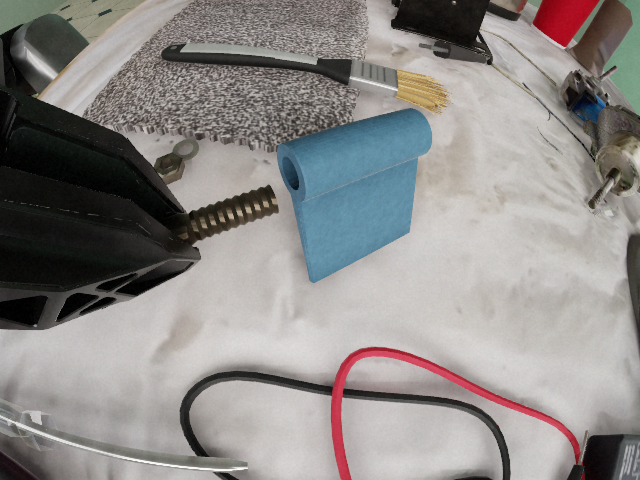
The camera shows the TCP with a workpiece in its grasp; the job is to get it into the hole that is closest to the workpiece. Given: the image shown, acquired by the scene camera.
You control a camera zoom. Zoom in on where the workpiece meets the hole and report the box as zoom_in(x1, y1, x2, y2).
zoom_in(150, 100, 340, 290)
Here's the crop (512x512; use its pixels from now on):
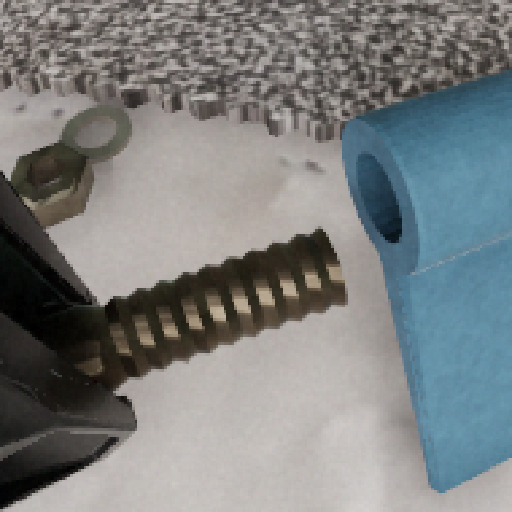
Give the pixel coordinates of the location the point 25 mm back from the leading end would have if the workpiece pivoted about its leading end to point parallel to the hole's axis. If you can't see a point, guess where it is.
(96, 367)
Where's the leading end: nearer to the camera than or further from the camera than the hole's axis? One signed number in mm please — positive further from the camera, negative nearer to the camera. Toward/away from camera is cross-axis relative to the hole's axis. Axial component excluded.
-0.6
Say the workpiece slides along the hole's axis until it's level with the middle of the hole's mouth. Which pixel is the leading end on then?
(396, 241)
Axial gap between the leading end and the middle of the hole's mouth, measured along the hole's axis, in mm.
7.4 mm
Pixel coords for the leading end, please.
(331, 267)
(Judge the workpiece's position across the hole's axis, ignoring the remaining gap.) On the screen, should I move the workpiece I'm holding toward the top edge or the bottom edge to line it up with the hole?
top
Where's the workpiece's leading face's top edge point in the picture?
(318, 227)
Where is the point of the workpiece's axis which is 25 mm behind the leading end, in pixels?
(91, 351)
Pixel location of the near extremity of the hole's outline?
(393, 190)
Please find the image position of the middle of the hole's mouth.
(378, 197)
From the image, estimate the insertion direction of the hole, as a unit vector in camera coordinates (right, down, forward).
[0.85, -0.40, 0.34]
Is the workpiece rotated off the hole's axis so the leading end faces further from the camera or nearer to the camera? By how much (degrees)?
nearer, 3°
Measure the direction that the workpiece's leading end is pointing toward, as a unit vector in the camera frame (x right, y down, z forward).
[0.89, -0.34, 0.30]
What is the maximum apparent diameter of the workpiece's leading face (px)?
83 px
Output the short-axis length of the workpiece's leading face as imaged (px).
17 px
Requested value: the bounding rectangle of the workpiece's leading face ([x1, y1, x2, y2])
[316, 227, 347, 306]
